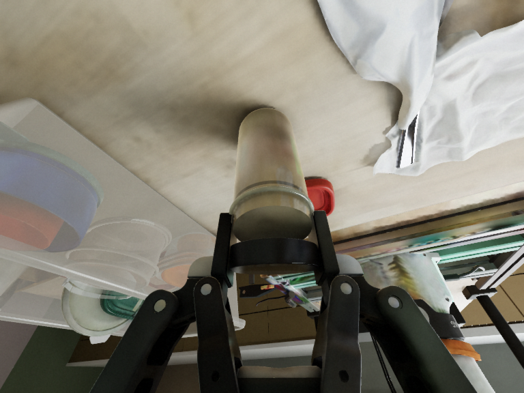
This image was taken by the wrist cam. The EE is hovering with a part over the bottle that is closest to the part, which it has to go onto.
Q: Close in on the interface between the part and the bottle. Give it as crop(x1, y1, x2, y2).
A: crop(210, 150, 370, 310)
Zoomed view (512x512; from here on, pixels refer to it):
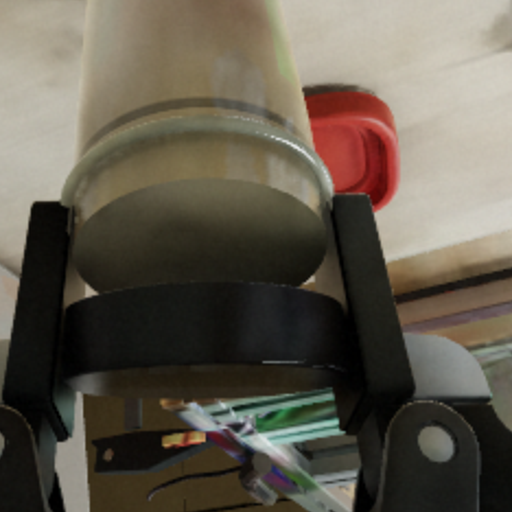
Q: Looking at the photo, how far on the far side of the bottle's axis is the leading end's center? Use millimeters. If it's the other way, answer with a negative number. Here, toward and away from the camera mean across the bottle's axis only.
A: 8.1
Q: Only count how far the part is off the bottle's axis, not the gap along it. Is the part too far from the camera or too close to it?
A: Too far from the camera, by 8.1 mm.
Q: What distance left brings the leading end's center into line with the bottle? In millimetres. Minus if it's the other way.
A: -0.5
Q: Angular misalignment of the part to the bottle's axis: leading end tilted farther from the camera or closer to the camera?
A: Closer
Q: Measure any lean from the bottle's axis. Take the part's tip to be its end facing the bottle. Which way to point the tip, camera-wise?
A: Away from the camera.
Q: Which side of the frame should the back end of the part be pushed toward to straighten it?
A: Right
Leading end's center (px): (201, 317)
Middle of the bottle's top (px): (199, 257)
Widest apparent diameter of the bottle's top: 254 px
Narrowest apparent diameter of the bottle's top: 138 px
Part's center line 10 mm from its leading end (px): (203, 376)
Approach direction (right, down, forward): [-0.02, -0.75, 0.66]
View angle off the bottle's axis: 58°
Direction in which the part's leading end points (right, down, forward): [-0.01, -0.90, 0.44]
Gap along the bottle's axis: 7.4 mm
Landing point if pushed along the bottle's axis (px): (198, 280)
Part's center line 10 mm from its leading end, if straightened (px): (204, 371)
